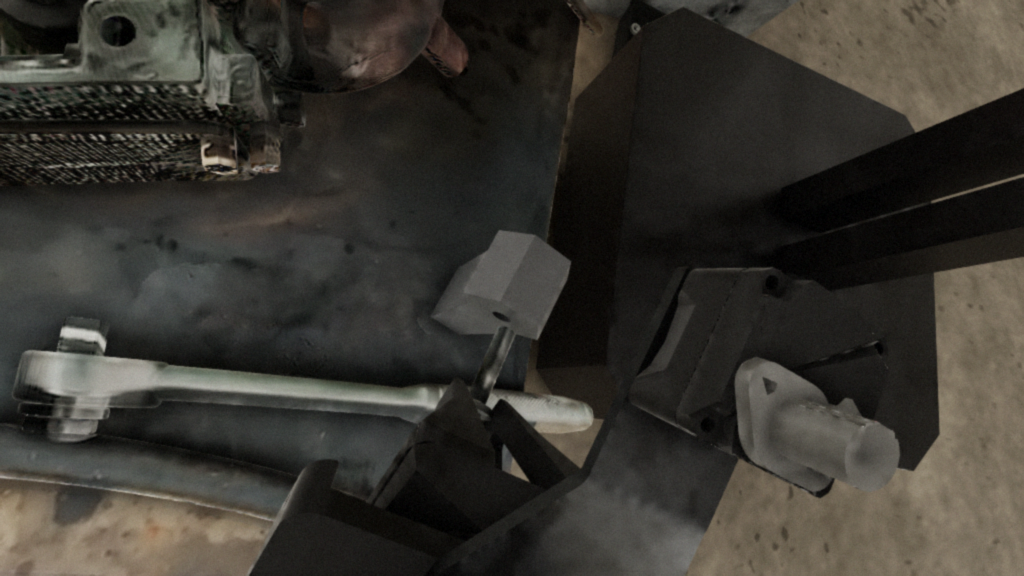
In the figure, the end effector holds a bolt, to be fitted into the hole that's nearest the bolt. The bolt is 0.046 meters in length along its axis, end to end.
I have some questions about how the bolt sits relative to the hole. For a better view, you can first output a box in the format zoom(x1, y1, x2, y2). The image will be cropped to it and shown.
zoom(430, 290, 540, 400)
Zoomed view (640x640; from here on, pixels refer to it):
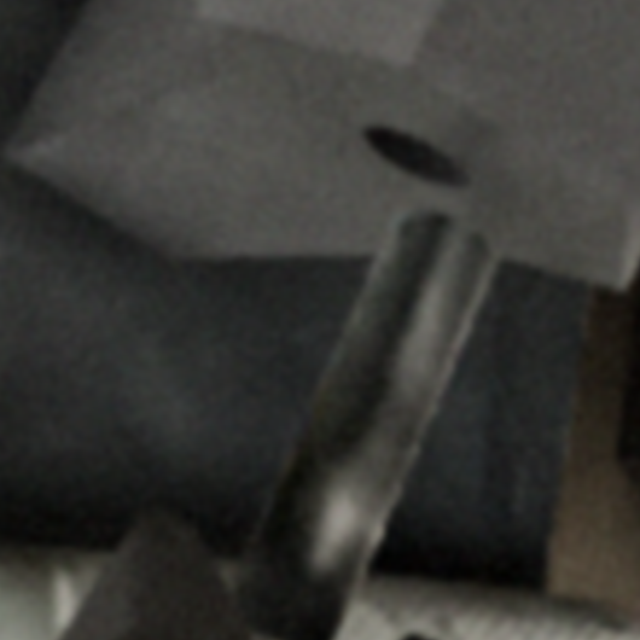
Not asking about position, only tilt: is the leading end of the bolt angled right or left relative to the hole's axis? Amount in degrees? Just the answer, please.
3° left
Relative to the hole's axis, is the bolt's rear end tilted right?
yes
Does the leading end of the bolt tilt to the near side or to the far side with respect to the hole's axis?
far side
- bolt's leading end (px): (449, 234)
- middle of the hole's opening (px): (416, 157)
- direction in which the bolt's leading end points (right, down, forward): [0.37, -0.82, 0.44]
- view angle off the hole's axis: 74°
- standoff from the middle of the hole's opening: 4.0 mm
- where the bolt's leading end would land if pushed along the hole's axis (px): (474, 185)
